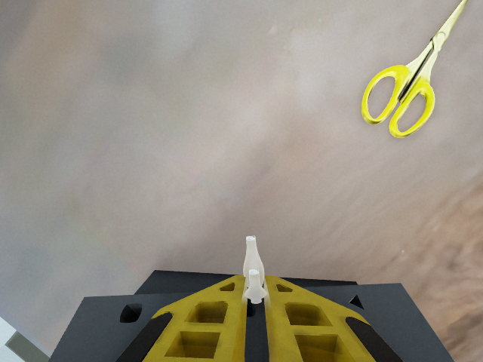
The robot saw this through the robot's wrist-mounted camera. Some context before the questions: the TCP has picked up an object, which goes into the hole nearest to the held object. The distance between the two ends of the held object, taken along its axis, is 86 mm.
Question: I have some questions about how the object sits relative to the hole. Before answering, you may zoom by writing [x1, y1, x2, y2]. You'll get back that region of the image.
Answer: [210, 250, 310, 350]
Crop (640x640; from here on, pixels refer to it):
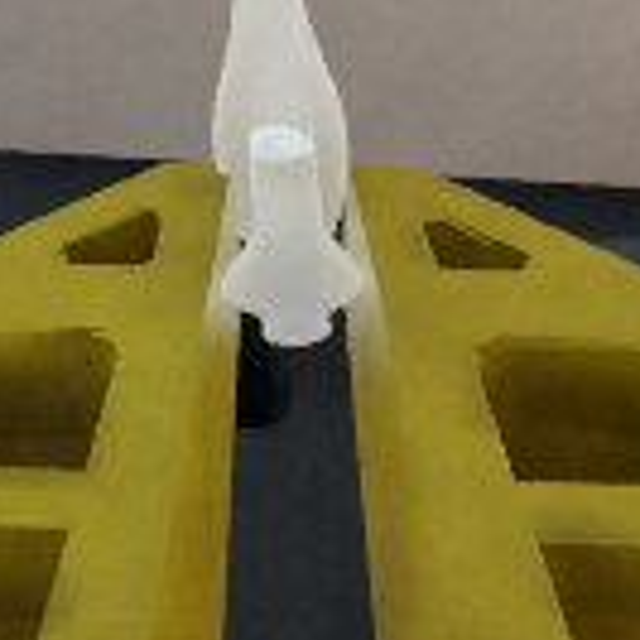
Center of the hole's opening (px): (234, 367)
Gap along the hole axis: 2.5 mm
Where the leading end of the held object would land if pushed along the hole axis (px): (295, 342)
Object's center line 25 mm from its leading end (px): (292, 286)

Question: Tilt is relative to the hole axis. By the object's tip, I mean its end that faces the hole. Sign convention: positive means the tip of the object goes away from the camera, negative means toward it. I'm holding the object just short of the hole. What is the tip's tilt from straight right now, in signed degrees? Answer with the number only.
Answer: 13

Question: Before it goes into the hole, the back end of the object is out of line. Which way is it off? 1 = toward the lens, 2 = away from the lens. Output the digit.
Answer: 1
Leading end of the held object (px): (296, 331)
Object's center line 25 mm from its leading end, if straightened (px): (313, 211)

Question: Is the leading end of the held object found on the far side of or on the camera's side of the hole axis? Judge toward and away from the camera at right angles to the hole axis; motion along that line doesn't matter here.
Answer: Far side

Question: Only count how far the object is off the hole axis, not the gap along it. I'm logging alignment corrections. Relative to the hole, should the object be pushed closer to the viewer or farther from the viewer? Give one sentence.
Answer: It should be pushed closer to the viewer.
